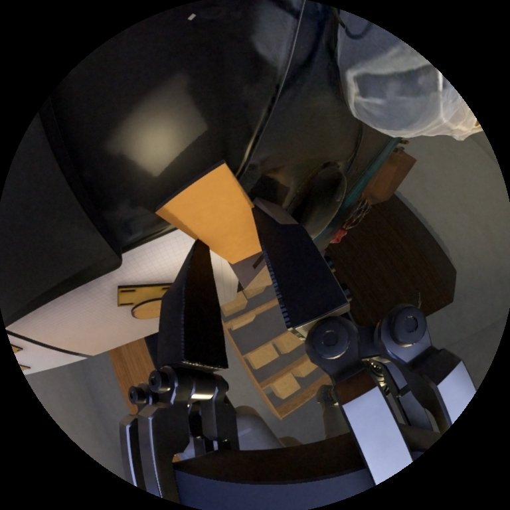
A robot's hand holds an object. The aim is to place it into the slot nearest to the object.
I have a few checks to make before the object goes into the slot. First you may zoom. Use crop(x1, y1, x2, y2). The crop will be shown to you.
crop(140, 140, 360, 360)
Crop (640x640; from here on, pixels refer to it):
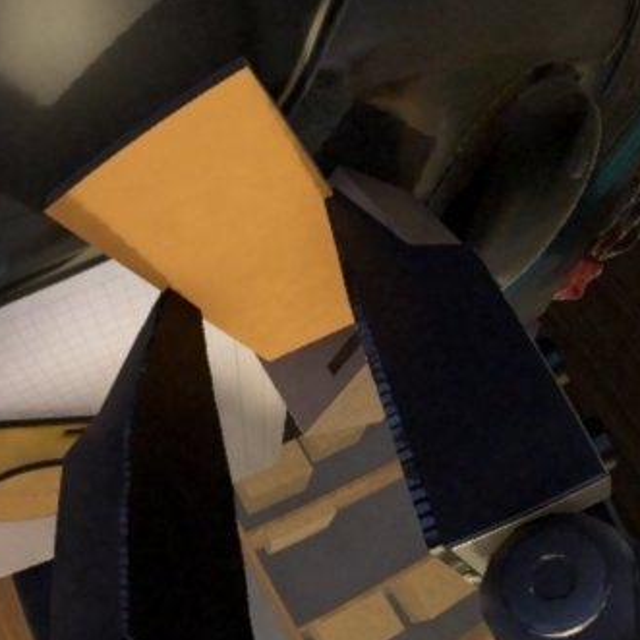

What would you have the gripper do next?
Swing the object's tail end 22° toward the bottom of the picture and 17° to the far side, pivoting on its leading end. Turn it 13° counterclockwise, as seen from its tail end. Move the object 5.9 mm to the far side. Then push it straight in.

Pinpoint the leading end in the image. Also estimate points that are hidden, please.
(332, 327)

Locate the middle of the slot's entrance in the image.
(364, 328)

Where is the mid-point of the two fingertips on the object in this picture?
(255, 245)

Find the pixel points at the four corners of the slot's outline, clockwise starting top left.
(399, 276), (408, 286), (333, 376), (326, 366)

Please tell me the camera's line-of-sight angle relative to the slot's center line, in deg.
38°

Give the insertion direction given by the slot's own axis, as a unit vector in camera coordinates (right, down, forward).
[0.66, 0.00, 0.75]

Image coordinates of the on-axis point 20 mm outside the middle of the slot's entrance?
(307, 327)

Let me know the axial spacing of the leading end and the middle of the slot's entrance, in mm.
18.5 mm

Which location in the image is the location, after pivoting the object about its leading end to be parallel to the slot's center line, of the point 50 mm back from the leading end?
(105, 323)

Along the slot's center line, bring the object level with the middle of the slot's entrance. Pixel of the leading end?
(384, 328)

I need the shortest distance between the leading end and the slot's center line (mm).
5.9 mm
